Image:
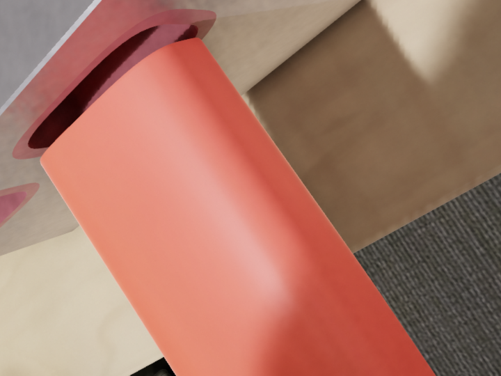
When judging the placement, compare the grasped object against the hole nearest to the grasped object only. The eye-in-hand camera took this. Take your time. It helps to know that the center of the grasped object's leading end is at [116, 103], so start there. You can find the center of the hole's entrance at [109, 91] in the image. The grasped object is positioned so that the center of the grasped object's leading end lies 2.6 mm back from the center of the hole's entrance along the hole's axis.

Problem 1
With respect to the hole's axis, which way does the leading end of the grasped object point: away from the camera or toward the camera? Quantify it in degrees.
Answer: toward, 6 deg
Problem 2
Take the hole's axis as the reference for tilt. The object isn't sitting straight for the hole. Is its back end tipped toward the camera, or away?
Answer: Away
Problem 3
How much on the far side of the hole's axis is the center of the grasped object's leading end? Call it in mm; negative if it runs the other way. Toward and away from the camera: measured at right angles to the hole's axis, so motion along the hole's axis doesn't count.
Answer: 0.1
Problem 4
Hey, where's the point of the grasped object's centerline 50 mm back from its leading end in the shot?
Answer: [272, 336]
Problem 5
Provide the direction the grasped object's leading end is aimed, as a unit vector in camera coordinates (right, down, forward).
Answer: [-0.56, -0.82, 0.14]
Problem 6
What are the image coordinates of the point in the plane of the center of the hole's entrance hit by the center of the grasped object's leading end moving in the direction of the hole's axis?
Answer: [110, 91]
